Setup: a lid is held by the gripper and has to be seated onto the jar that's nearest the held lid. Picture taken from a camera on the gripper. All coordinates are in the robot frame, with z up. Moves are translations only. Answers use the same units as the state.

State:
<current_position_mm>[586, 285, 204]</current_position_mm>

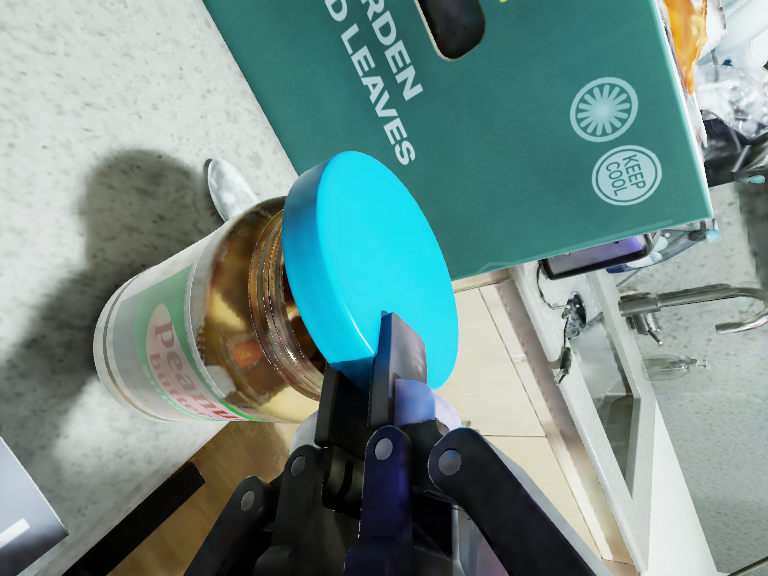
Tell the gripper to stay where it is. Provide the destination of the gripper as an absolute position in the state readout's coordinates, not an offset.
[586, 285, 204]

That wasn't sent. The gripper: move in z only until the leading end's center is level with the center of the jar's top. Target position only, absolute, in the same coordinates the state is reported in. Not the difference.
[586, 285, 193]
